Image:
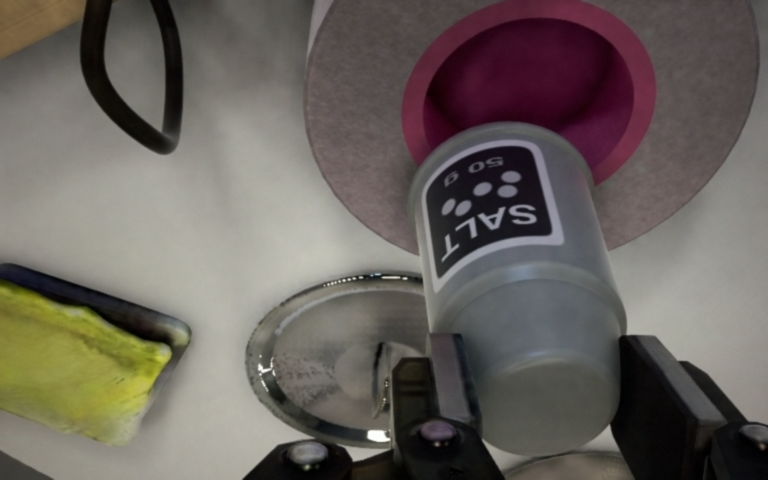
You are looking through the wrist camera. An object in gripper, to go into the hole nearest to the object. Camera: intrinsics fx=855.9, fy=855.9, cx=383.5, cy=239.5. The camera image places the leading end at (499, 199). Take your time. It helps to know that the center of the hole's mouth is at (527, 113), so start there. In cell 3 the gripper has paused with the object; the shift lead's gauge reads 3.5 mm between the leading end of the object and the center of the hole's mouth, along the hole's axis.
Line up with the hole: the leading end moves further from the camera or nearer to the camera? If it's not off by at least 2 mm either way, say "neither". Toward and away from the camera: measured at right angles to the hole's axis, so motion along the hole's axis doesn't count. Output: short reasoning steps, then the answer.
Leading end at (499, 199), hole at (527, 113)
Gap along the axis ≈ 3.5 mm
Pushed straight in, it lands at (498, 191)
Its miss has a component of 70.4 px further from the camera
Scale that way ≈ 3.25 px/mm
Offset = 70.4 / 3.25 = 21.7 mm
Final answer: Nearer
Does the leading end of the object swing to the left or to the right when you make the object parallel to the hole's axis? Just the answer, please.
Right
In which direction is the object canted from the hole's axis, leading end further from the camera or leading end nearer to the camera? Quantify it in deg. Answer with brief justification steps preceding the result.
If it were straight, the object would be seen about 40° from end-on
It's seen about 34° from end-on
Its tail end leans 40 - 34 = 6° nearer to the camera, so its leading end points further from the camera
Final answer: 6 degrees further
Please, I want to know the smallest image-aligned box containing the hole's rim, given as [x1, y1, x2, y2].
[423, 17, 634, 194]
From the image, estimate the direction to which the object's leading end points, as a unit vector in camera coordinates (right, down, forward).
[-0.01, -0.59, 0.81]
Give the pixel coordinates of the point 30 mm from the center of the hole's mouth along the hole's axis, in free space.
(545, 194)
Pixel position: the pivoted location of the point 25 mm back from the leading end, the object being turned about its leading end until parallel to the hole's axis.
(510, 269)
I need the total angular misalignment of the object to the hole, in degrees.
6
